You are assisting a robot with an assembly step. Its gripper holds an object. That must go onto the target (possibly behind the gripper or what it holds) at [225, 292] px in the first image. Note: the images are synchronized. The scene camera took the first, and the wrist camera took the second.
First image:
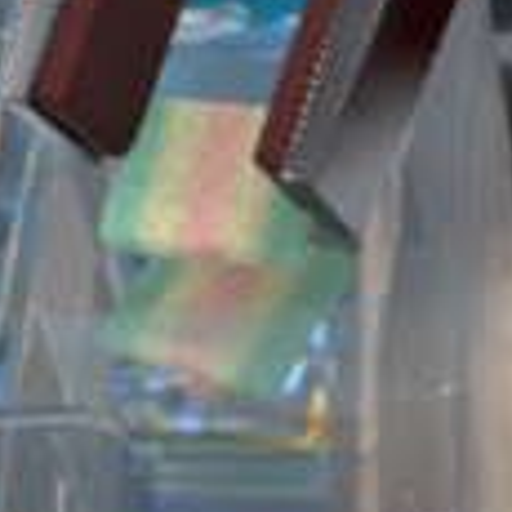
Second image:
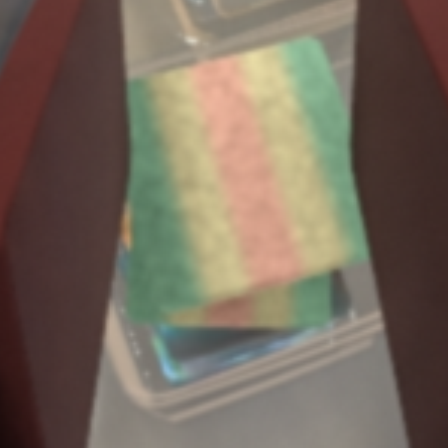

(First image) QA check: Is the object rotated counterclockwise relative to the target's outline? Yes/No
Yes
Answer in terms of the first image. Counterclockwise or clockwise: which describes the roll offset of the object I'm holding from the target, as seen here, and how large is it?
Counterclockwise, 16.0°.
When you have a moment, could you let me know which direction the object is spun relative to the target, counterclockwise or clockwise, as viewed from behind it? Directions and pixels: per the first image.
Counterclockwise
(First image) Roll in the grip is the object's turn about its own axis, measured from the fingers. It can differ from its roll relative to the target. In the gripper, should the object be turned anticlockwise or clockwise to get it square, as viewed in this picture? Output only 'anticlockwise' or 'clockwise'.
clockwise
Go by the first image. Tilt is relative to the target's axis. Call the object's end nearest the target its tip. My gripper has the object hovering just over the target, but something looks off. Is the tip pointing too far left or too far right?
Too far left.
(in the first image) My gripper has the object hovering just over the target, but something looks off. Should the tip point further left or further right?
Further right.
